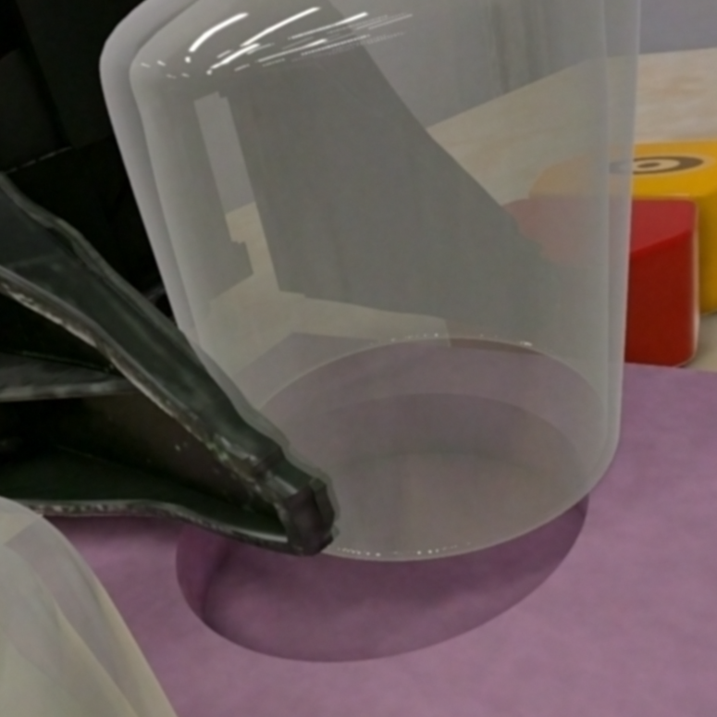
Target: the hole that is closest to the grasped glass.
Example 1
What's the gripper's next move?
Swing the grasped glass's top 4° left and 3° away from the camera, pivoting on its lower end. Move the grasped glass 10 mm left and 13 mm toward the camera. Then slide it straight in.
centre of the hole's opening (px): (367, 500)
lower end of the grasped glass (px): (410, 427)
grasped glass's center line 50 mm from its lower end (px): (370, 141)
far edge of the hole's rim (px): (348, 405)
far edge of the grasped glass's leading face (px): (383, 342)
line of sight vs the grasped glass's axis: 56°
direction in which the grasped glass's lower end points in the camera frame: [0.22, 0.80, 0.56]
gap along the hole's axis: 4 mm
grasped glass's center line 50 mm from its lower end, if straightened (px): (341, 144)
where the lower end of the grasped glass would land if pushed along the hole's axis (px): (415, 445)
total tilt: 6°
